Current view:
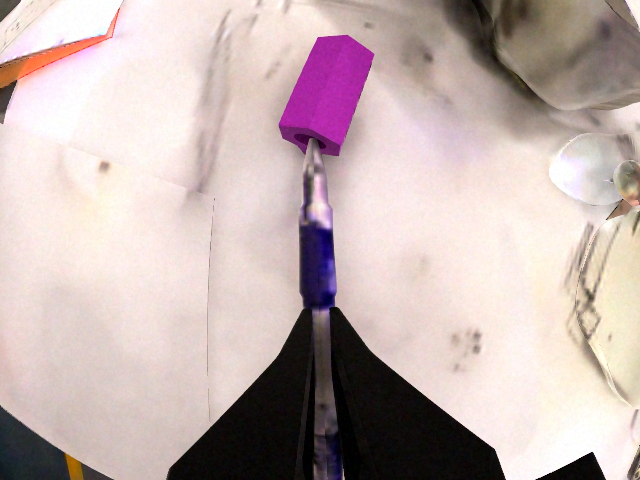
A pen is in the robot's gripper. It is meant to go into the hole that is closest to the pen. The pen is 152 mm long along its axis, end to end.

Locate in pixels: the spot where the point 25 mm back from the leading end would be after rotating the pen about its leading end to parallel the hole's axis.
(289, 202)

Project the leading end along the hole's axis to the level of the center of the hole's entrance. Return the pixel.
(313, 137)

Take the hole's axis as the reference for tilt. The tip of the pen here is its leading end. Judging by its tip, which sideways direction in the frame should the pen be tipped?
Right

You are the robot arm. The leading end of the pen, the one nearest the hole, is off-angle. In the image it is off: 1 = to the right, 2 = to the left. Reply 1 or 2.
2

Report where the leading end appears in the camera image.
(312, 139)

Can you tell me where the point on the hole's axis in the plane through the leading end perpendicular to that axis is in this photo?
(309, 143)

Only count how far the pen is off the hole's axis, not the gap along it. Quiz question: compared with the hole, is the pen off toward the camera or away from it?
Toward it

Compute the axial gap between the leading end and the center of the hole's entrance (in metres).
0.0008

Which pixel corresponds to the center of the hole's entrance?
(309, 141)

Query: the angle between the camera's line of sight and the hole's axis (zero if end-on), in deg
72

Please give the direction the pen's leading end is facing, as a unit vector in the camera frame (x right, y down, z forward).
[-0.04, -1.00, 0.03]

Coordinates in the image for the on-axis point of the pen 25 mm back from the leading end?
(315, 206)

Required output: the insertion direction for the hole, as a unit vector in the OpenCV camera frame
[0.33, -0.94, 0.03]

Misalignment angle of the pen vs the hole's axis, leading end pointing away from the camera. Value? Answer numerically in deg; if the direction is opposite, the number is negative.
4
